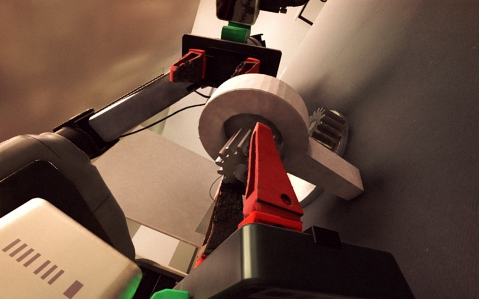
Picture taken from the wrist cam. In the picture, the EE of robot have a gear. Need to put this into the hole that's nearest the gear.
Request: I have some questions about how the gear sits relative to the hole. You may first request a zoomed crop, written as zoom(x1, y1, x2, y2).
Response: zoom(210, 80, 350, 220)
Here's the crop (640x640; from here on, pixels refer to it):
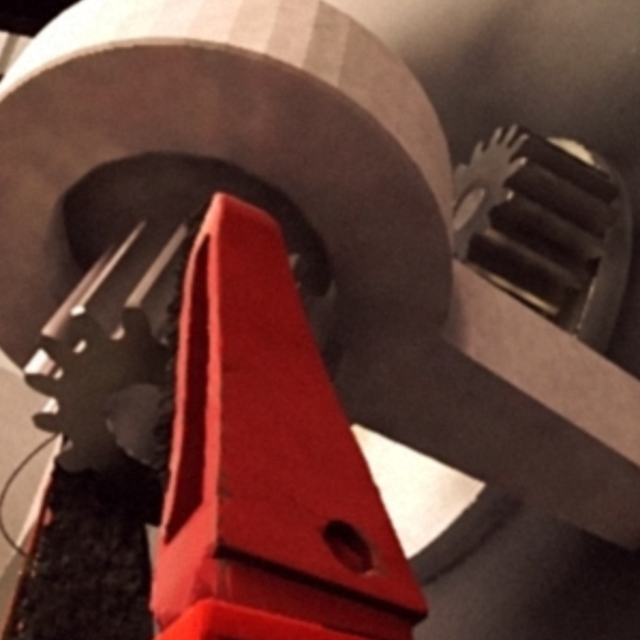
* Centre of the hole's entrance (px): (183, 280)
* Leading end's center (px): (214, 327)
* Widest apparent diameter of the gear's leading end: 263 px
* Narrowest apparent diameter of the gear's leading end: 201 px
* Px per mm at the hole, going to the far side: 4.8
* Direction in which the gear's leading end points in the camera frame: [0.38, -0.56, 0.74]
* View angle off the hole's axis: 40.1°
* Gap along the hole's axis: 4 mm
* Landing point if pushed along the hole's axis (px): (218, 312)

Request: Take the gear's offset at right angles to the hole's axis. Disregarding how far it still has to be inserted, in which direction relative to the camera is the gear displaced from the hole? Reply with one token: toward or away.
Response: away

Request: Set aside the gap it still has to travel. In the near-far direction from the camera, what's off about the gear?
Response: It's too far from the camera.

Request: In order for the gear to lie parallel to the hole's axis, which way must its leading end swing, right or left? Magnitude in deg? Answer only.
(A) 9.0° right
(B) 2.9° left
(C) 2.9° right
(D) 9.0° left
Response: D

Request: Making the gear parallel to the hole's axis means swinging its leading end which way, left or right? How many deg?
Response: 9.0° left

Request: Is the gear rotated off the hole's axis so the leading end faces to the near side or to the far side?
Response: Far side

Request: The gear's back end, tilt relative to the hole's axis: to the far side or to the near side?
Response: Near side
